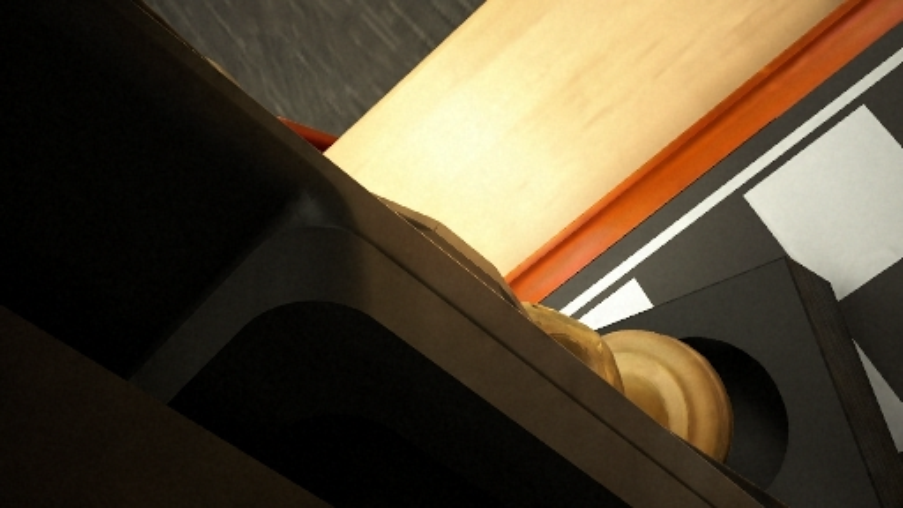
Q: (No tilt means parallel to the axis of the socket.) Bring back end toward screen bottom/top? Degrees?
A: Toward screen bottom, 3°

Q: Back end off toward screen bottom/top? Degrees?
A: Toward screen top, 3°
